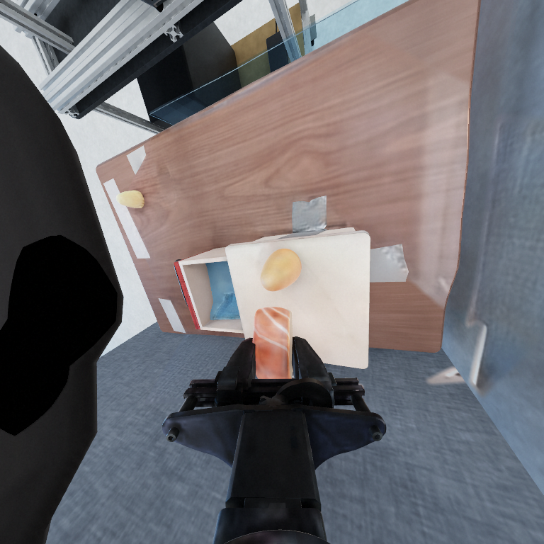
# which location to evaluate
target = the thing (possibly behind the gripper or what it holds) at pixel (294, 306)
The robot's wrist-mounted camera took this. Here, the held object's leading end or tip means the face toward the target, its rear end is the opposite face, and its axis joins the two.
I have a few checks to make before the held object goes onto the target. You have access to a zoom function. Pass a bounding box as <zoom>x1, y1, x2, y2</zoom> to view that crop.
<zoom>170, 190, 460, 480</zoom>
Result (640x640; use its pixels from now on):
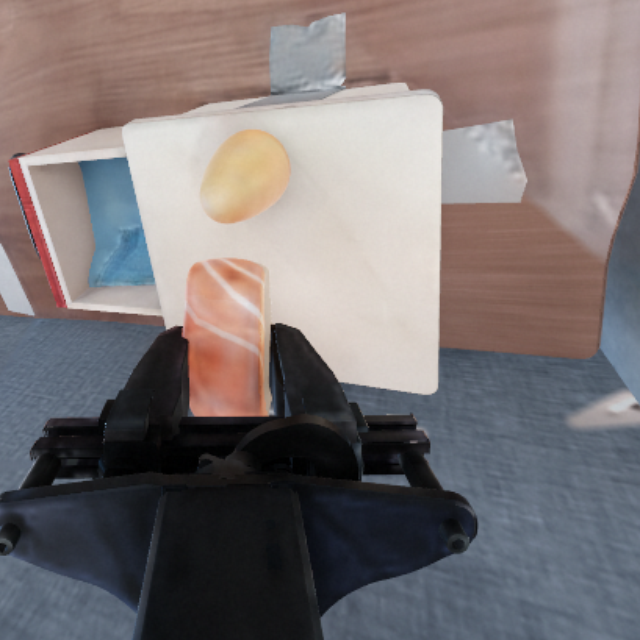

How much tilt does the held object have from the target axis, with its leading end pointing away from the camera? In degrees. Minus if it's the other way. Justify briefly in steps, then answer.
Leading end at [236, 324]
20 mm back along its center line: [223, 345]
If it were straight, that would be at [218, 360]
The difference has a component of 13.4 px nearer to the camera
At about 2.05 px/mm, that's 13.4 / 2.05 = 6.5 mm
Its rear end leans asin(6.5 / 20) = 19° that way, so its leading end points further from the camera
Answer: +19

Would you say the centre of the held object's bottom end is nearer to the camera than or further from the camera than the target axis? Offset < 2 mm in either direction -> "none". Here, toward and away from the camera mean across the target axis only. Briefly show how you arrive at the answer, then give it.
Leading end at [236, 324], target at [274, 257]
Gap along the axis ≈ 44.4 mm
Pushed straight on, it lands at [264, 267]
Its miss has a component of 13.4 px further from the camera
Scale that way ≈ 1.7 px/mm
Offset = 13.4 / 1.7 = 7.9 mm
Answer: Further
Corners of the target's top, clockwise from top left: [117, 123], [443, 90], [440, 399], [171, 358]
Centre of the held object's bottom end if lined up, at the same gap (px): [247, 313]
